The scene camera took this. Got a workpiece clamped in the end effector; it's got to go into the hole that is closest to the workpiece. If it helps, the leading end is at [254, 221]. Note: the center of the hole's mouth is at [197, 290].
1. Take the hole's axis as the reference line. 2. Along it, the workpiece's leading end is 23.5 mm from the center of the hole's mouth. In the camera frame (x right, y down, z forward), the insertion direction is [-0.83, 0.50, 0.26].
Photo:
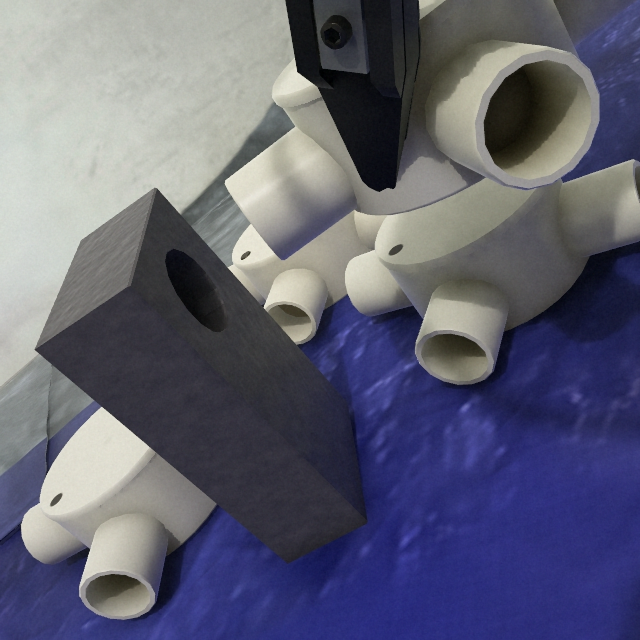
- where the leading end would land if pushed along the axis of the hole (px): [181, 270]
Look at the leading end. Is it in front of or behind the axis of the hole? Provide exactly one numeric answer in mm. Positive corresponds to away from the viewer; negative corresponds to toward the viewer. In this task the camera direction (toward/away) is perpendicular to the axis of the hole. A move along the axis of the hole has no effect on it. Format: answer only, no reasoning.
-1
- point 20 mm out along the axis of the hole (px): [259, 250]
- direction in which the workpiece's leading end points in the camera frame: [-0.81, 0.59, 0.08]
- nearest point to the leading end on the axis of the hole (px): [270, 243]
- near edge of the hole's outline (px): [181, 302]
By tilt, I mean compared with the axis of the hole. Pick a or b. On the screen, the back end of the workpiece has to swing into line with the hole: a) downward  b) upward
a
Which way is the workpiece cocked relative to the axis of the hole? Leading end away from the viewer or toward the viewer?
toward
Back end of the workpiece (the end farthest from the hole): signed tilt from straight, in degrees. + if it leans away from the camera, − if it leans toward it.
11°
